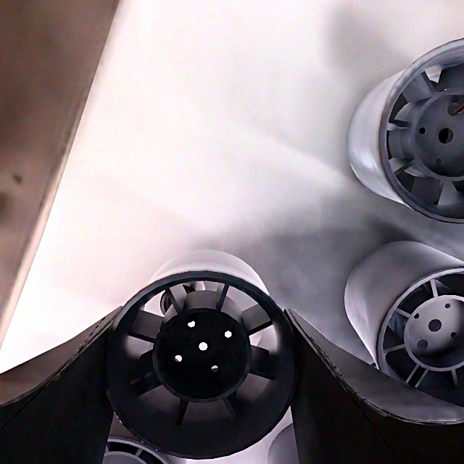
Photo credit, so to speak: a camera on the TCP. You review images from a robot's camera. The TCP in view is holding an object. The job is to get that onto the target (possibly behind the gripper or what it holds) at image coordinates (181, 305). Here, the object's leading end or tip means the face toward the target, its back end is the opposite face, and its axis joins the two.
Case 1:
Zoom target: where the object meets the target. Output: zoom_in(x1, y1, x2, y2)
zoom_in(110, 200, 350, 440)
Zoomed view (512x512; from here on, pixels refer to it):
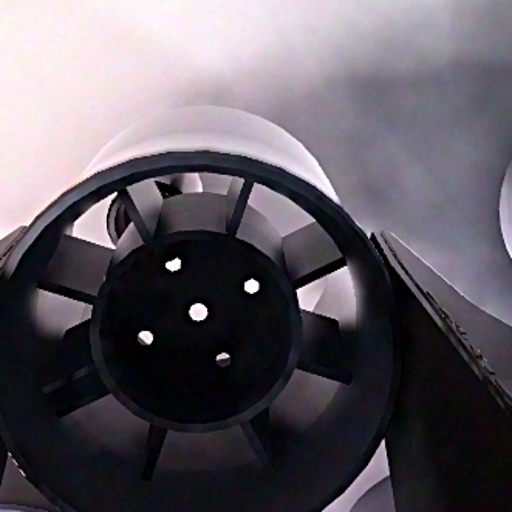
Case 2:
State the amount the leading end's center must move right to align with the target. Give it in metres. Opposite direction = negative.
-0.0107
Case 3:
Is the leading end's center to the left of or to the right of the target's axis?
Right
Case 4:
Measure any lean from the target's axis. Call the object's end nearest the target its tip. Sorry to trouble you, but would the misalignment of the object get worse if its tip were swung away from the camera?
Yes
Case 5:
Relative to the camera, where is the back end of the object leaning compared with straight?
Toward the camera
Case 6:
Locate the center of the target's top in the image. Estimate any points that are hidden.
[151, 224]
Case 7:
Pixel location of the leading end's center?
[204, 241]
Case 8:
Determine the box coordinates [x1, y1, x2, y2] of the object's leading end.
[66, 105, 341, 372]
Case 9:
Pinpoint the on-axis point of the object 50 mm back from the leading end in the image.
[194, 359]
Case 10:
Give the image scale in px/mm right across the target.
5.1
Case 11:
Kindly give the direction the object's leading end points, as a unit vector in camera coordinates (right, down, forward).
[-0.03, -0.12, 0.99]
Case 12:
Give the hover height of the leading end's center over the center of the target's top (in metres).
0.0071 m
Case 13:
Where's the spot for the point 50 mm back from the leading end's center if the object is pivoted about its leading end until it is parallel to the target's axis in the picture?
[182, 391]
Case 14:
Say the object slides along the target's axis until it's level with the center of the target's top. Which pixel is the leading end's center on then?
[206, 226]
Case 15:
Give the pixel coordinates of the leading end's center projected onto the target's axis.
[146, 238]
